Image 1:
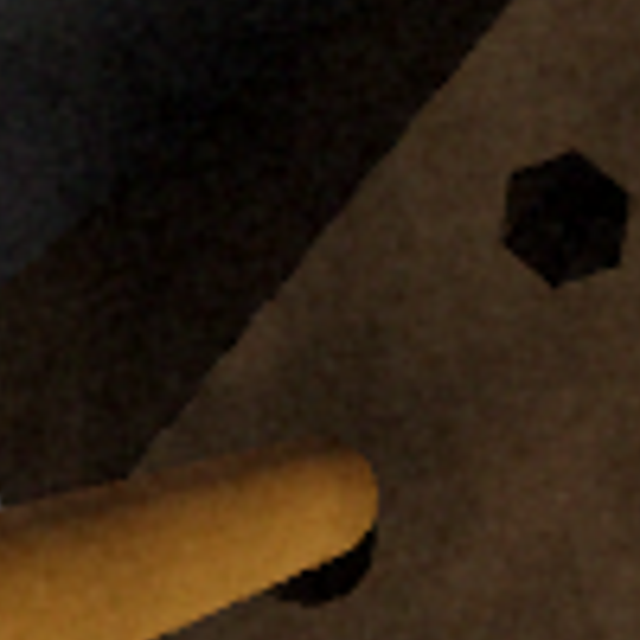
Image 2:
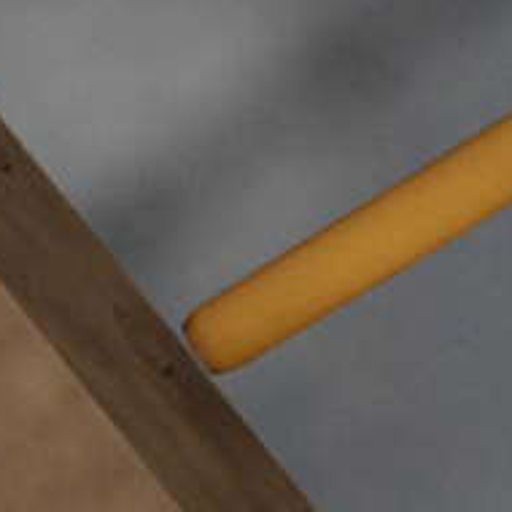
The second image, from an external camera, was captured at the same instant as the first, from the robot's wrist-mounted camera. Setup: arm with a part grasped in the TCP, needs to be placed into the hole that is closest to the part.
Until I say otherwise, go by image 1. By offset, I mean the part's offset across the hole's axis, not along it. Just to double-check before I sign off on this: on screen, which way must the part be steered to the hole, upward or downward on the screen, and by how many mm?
Downward, 3.2 mm
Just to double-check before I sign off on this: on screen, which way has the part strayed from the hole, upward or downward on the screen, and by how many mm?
Upward, 3.2 mm
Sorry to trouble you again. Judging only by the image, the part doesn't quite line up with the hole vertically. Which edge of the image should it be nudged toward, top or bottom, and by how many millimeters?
Bottom, 3.2 mm
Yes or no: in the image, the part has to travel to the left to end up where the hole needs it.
Yes
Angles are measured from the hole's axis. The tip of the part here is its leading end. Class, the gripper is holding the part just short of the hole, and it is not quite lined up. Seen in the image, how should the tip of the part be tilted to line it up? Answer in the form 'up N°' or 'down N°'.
up 10°
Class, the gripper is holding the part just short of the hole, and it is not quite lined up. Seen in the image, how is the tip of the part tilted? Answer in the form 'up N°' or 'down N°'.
down 10°
